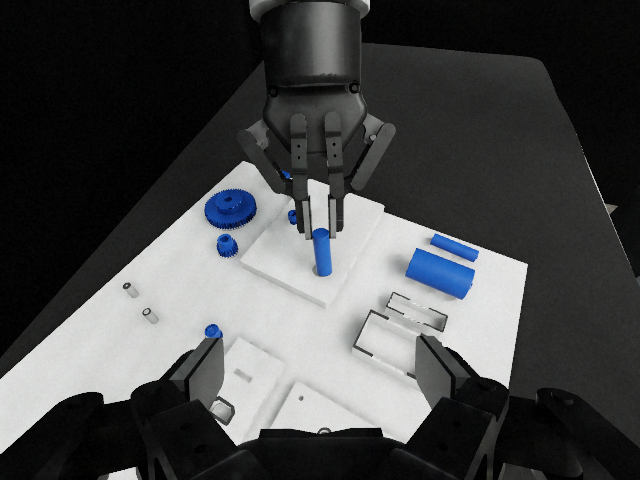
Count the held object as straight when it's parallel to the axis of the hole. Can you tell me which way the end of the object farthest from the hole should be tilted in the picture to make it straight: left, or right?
Right

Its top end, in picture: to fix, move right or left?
right

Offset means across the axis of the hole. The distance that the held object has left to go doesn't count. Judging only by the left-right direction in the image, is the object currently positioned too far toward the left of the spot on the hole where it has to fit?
No

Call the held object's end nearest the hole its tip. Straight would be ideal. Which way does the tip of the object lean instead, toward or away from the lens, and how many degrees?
Toward the lens, 11.5°

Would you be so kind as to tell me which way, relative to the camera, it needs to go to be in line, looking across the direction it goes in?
Away from the camera

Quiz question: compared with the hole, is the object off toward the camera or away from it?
Toward it
